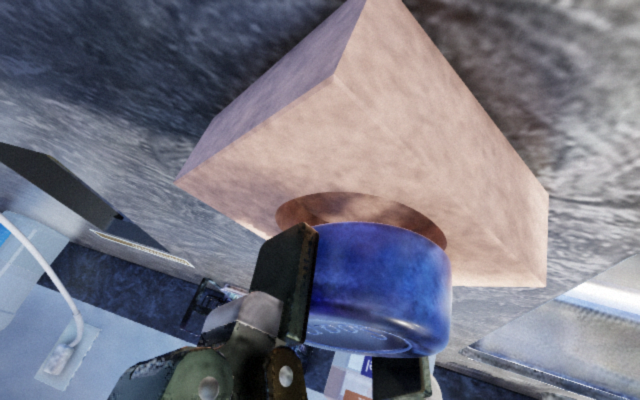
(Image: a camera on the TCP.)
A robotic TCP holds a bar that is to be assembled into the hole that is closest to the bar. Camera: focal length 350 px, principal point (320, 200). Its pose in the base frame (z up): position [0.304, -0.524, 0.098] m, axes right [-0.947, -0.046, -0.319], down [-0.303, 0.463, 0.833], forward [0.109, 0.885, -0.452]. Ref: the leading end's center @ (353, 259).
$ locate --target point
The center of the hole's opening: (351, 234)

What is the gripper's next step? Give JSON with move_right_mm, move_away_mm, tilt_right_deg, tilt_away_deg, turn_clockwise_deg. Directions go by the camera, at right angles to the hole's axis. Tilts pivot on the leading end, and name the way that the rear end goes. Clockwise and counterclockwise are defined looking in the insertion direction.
{"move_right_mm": -3.7, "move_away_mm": 3.3, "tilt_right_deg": -5, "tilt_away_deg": 4, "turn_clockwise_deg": 0}

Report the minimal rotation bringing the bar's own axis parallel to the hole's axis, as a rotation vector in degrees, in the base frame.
[-4, 5, 0]

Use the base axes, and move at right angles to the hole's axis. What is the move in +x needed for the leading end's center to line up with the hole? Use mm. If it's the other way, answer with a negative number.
+3.6

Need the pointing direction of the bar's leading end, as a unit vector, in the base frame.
[0.09, 0.07, -0.99]

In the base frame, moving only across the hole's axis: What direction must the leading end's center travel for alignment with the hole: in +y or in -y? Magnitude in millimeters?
+y, 3.4 mm

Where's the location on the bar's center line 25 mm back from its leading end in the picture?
(340, 324)

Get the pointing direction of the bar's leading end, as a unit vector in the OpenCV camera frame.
[0.23, -0.82, 0.52]

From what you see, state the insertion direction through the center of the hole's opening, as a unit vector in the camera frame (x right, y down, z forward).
[0.32, -0.83, 0.45]

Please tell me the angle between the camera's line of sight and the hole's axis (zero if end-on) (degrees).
67°

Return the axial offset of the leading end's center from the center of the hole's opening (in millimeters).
10.9 mm

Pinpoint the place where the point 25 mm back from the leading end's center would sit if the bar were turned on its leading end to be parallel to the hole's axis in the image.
(333, 323)

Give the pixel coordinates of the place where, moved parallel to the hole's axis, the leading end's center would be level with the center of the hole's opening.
(361, 234)
